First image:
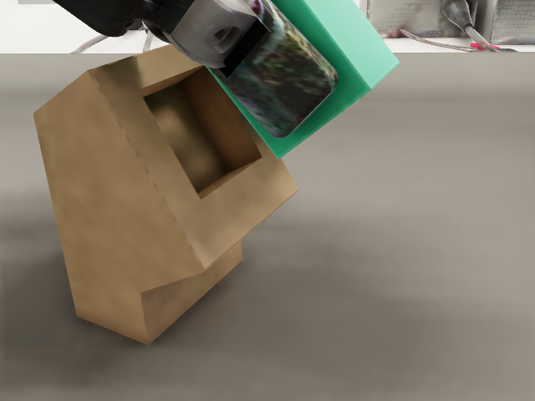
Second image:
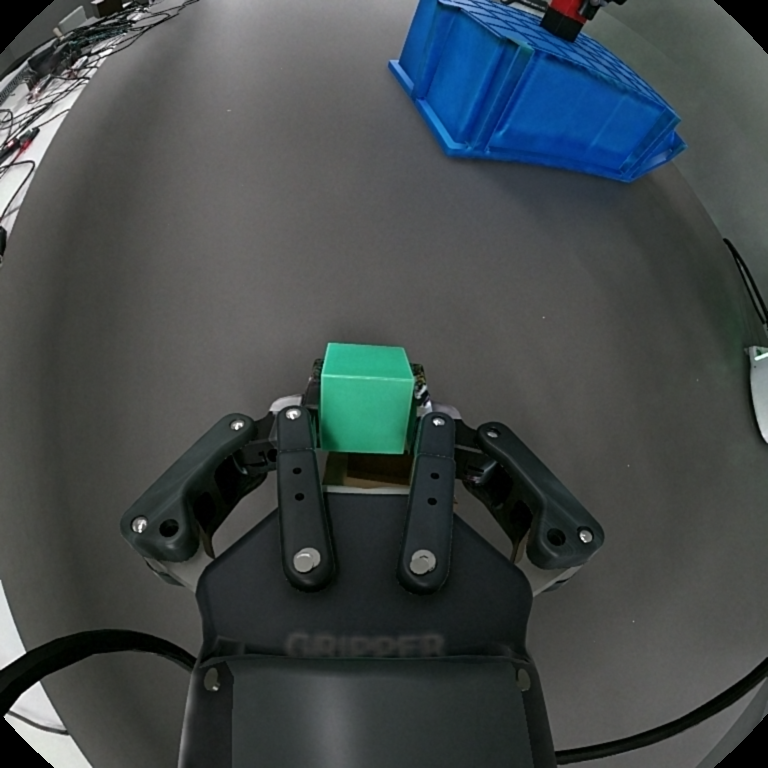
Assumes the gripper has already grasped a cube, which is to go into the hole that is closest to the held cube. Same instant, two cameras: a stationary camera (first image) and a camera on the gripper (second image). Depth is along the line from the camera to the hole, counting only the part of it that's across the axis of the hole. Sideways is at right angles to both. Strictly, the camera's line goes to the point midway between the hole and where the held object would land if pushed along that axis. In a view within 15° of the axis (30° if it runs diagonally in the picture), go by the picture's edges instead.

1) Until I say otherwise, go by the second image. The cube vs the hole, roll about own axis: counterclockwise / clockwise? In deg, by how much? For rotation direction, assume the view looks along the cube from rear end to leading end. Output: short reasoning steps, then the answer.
Across its leading end, its midline runs from (323, 427) to (399, 431)
Matched to the hole, that would run from (323, 427) to (399, 432)
So it's rolled about 2° counterclockwise
Final answer: Counterclockwise, 2 degrees
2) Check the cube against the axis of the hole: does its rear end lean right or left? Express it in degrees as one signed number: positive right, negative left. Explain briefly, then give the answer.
Leading end at (361, 429)
30 mm back along its center line: (366, 370)
If it were straight, that would be at (374, 367)
The difference has a component of 6.2 px left
At about 2.34 px/mm, that's 6.2 / 2.34 = 2.6 mm
Its rear end leans asin(2.6 / 30) = 5° that way, so its leading end points right
Final answer: -5
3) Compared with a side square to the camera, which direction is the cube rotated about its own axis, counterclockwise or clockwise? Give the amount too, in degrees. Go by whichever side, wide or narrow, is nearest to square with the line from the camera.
Counterclockwise, 3 degrees
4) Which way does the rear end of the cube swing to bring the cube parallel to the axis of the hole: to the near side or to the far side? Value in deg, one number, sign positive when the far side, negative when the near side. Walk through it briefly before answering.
Leading end at (361, 429)
30 mm back along its center line: (366, 370)
If it were straight, that would be at (374, 367)
The difference has a component of 3.1 px to the near side
At about 0.54 px/mm, that's 3.1 / 0.54 = 5.7 mm
Its rear end leans asin(5.7 / 30) = 11° that way, so its leading end points to the far side
Final answer: 11
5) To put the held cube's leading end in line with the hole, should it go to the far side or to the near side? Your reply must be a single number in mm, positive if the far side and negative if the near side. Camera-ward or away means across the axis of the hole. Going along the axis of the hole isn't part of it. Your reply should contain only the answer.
1.0
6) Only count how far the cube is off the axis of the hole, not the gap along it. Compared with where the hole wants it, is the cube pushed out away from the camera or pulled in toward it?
Pulled in
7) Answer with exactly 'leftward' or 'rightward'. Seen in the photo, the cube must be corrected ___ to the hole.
rightward
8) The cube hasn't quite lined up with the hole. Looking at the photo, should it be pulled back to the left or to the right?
It should be pulled back to the right.
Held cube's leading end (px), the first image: (264, 97)
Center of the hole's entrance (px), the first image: (206, 126)
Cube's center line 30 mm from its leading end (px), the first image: (336, 36)
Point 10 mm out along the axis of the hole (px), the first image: (228, 114)
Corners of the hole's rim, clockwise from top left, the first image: (138, 89), (210, 61), (262, 157), (200, 200)
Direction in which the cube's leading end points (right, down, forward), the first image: [-0.68, 0.48, 0.55]
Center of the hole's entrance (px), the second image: (385, 463)
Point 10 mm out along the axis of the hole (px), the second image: (389, 444)
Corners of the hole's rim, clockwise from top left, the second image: (349, 441), (415, 451), (427, 487), (346, 476)
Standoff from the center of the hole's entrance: 14.9 mm
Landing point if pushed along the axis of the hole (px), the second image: (356, 458)
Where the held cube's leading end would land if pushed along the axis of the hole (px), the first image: (231, 115)
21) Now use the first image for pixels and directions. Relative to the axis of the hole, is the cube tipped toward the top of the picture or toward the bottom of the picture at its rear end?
Up
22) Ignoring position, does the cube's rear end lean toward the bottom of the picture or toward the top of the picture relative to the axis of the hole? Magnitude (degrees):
Up, 10 degrees
